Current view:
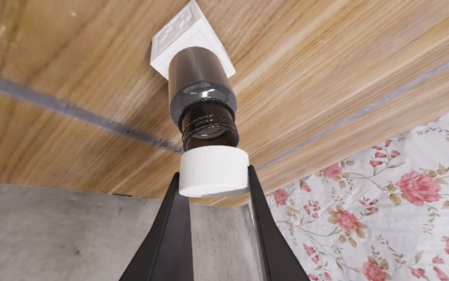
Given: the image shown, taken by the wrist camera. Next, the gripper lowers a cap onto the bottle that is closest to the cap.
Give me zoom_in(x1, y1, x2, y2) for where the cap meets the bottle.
zoom_in(150, 120, 260, 230)
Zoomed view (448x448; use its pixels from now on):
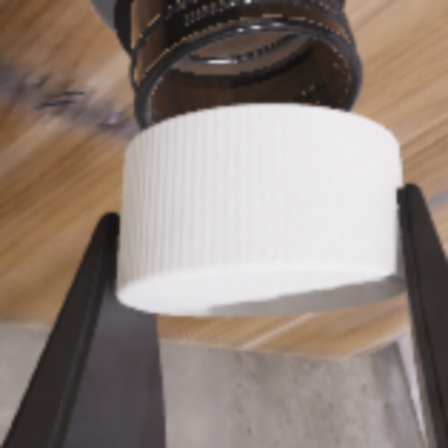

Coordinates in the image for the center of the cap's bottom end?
(263, 158)

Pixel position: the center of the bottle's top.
(253, 105)

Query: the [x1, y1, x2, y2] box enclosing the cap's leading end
[125, 103, 398, 197]

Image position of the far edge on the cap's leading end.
(276, 197)

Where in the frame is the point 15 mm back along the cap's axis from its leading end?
(266, 269)

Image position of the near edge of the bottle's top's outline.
(236, 28)

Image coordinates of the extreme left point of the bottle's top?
(137, 131)

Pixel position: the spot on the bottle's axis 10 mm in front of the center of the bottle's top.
(266, 165)

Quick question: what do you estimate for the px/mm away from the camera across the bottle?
4.1

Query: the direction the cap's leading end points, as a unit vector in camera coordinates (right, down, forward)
[-0.05, -0.90, 0.44]

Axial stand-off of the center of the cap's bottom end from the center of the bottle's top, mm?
7.6 mm

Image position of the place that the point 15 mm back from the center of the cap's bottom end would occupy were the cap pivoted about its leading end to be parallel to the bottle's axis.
(285, 260)

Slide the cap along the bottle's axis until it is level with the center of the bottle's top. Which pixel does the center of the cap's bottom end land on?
(253, 114)

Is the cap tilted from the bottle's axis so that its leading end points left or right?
right

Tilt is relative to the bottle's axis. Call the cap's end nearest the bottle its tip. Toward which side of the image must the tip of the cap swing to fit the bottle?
Left

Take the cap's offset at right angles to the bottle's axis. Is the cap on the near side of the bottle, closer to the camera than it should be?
No

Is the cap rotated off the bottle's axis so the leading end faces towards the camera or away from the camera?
towards

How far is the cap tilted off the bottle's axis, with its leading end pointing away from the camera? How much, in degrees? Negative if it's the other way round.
-11
